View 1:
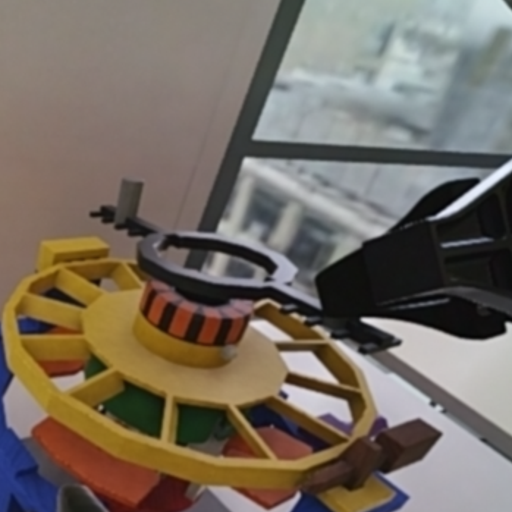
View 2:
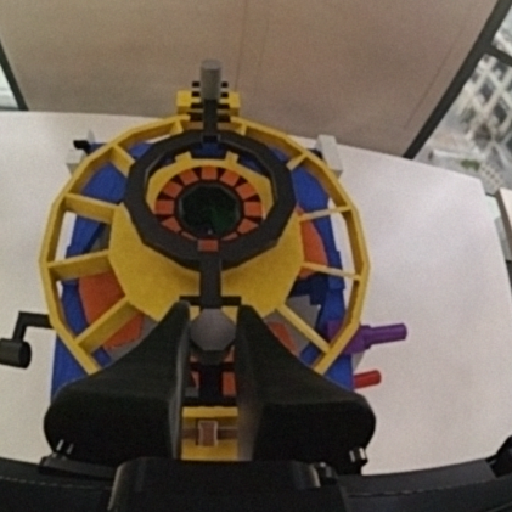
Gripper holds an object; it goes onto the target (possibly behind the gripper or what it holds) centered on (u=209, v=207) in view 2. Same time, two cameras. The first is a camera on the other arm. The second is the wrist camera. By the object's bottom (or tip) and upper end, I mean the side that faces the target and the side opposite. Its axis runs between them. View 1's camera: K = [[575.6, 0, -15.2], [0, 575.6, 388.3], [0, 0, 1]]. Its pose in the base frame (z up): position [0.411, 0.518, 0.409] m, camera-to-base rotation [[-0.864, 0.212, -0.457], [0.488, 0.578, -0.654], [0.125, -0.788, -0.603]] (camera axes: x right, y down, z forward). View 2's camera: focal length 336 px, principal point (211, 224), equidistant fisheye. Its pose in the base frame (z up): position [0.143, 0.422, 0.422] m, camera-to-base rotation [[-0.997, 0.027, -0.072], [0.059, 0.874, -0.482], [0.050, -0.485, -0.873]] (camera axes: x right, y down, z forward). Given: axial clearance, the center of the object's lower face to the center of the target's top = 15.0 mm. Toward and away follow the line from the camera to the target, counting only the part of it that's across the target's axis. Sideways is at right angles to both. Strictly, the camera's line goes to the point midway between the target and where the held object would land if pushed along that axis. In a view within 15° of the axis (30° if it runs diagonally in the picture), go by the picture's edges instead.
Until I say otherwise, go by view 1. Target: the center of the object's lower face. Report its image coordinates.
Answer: (210, 269)

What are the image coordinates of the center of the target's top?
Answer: (201, 291)

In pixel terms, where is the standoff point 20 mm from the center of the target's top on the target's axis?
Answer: (213, 260)

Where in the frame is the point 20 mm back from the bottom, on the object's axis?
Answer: (220, 235)

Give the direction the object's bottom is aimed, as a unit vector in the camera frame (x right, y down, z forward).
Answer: [-0.07, 0.84, 0.54]

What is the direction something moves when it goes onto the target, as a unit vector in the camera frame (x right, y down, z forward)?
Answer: [-0.13, 0.79, 0.60]

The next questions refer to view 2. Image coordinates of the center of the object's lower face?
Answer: (209, 193)

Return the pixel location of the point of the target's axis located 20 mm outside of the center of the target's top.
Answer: (211, 186)

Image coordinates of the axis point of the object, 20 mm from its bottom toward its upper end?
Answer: (211, 166)

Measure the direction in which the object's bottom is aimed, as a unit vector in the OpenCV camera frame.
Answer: [-0.03, 0.57, 0.82]

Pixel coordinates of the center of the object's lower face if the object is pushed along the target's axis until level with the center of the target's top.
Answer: (208, 208)

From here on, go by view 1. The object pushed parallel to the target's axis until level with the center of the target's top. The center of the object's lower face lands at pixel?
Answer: (201, 292)

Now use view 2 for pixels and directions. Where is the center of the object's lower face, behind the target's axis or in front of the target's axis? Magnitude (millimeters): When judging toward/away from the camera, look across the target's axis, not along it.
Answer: 0.7 mm in front

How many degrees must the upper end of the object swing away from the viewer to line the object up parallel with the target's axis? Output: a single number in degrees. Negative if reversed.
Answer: -5

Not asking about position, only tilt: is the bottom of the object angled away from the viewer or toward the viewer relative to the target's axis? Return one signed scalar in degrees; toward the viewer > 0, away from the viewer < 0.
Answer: 5

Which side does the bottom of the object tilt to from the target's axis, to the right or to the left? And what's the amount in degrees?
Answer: 1° right
